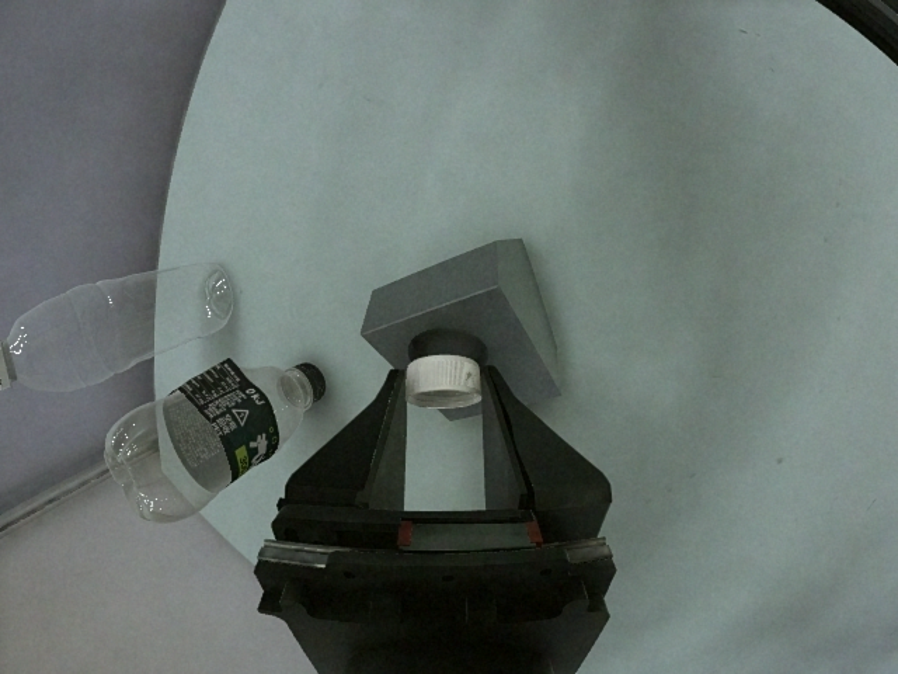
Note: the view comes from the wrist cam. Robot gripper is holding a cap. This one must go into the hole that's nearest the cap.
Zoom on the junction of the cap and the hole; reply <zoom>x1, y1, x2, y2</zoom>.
<zoom>350, 240, 510, 400</zoom>
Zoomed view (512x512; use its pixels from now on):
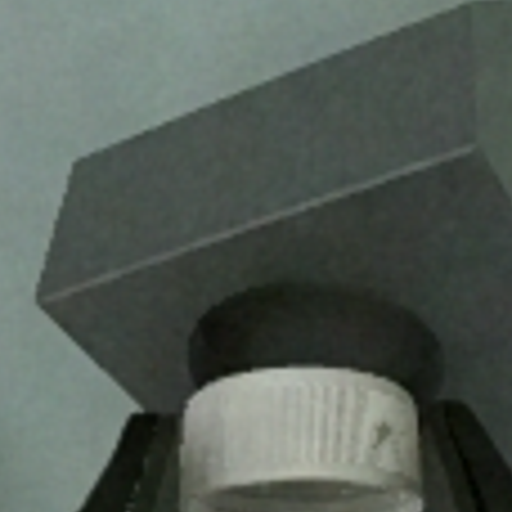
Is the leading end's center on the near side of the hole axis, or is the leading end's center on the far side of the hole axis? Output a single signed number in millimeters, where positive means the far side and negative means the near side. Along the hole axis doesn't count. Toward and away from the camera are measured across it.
-0.1
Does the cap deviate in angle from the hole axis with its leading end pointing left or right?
left
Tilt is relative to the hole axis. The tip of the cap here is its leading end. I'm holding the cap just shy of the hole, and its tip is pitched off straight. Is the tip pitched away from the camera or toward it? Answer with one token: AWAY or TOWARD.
TOWARD
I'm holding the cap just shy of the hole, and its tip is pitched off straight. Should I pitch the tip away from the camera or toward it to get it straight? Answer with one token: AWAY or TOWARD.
AWAY
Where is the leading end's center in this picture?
(299, 403)
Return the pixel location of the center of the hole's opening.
(315, 368)
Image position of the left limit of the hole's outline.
(186, 356)
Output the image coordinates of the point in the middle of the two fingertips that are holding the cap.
(301, 502)
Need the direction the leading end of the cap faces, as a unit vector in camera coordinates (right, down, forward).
[-0.02, -0.92, 0.40]
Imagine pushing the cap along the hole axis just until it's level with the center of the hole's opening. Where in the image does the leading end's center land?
(303, 367)
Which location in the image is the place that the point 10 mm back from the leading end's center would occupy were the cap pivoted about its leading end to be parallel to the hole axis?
(293, 469)
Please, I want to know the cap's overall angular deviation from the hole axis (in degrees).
19
